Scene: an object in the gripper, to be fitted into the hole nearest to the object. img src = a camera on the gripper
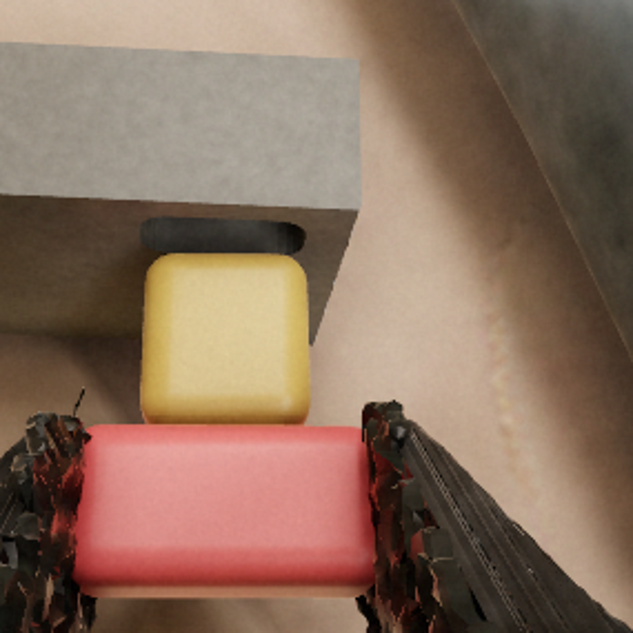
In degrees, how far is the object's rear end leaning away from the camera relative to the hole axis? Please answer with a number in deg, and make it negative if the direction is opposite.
-4
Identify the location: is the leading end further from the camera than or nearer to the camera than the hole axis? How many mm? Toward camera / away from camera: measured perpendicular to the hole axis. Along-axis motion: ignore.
Further, 1.8 mm
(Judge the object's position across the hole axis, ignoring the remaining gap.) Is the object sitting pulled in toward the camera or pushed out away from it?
Pushed out away from the camera, 1.8 mm.
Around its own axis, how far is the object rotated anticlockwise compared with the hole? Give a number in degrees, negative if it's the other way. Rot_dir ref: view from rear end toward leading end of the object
2
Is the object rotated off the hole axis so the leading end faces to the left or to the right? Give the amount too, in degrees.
Left, 2°
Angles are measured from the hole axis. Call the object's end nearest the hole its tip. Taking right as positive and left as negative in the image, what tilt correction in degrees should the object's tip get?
2°
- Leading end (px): (225, 261)
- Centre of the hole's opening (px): (221, 237)
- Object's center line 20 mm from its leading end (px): (225, 454)
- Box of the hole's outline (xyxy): [138, 216, 306, 257]
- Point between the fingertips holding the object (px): (225, 467)
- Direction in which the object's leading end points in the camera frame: [-0.01, -0.88, 0.47]
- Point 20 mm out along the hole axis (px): (215, 434)
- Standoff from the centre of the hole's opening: 1.8 mm
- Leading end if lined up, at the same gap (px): (221, 254)
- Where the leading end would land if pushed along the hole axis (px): (226, 244)
